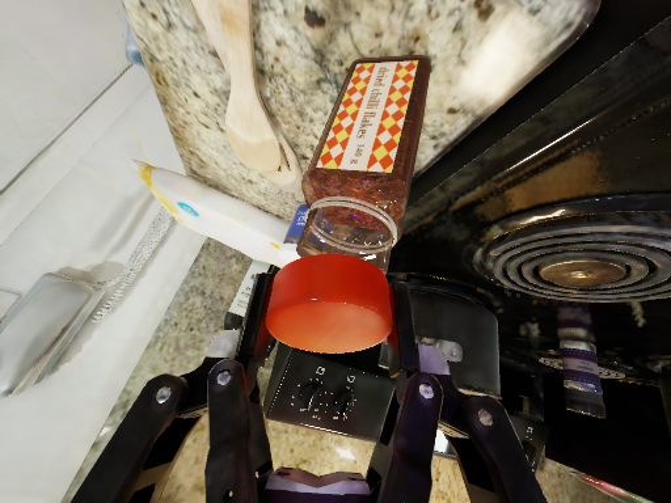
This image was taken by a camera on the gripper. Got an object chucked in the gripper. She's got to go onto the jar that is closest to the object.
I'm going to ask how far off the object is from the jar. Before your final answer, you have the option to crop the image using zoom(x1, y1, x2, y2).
zoom(230, 190, 420, 380)
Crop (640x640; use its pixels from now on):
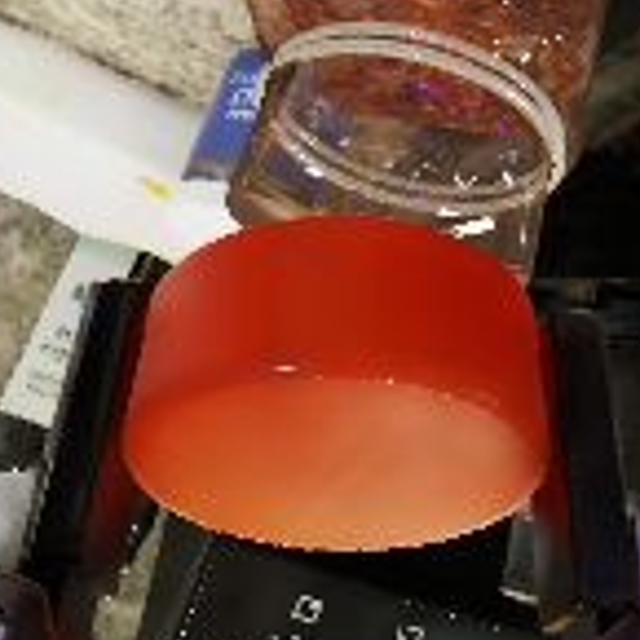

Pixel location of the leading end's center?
(341, 336)

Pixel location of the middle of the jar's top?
(373, 249)

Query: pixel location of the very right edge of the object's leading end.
(524, 357)

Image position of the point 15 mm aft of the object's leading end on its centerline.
(337, 429)

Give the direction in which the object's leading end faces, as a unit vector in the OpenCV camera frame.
[0.03, -0.74, 0.68]

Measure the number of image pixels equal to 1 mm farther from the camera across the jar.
2.1

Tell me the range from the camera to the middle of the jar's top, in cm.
13.0 cm

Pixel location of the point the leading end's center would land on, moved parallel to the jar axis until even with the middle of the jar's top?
(370, 238)

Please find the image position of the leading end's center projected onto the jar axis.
(345, 344)

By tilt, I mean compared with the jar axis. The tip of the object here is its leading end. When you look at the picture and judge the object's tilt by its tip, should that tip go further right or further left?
The tip should go further right.

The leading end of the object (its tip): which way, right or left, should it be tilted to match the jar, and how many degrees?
Right, 12°

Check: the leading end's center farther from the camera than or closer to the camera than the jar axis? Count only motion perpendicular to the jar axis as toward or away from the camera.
closer

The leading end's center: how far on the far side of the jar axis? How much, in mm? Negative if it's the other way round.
-4.6

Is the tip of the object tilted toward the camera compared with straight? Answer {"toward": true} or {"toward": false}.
{"toward": false}

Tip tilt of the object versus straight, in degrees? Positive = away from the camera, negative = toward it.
+21°
